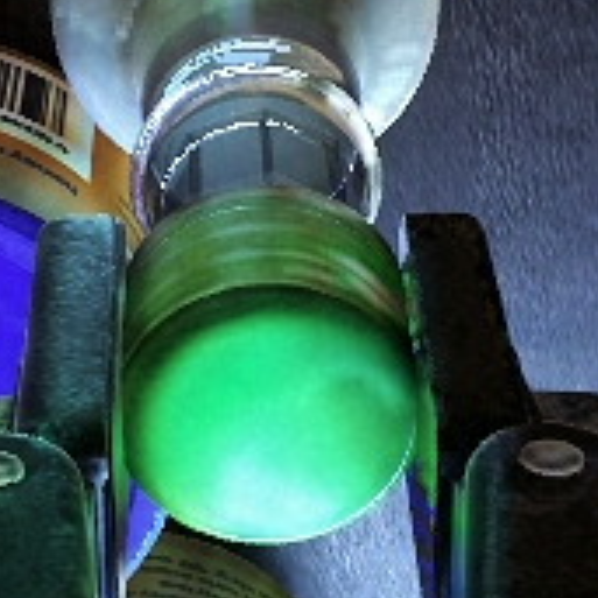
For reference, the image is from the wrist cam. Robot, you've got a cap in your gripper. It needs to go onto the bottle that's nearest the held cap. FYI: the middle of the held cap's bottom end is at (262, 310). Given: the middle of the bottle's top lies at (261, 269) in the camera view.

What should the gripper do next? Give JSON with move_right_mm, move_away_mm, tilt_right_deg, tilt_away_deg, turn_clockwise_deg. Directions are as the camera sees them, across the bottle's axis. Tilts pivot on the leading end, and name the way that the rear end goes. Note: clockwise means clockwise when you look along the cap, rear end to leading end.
{"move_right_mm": 0.1, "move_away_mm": 2.0, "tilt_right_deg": 1, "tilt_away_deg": 0, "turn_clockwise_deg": 0}
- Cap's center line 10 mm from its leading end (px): (265, 370)
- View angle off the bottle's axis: 29°
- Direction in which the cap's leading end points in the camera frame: [0.00, -0.46, 0.89]
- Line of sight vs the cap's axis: 30°
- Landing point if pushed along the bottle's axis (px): (259, 250)
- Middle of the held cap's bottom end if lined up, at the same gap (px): (265, 330)
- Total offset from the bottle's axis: 2.0 mm
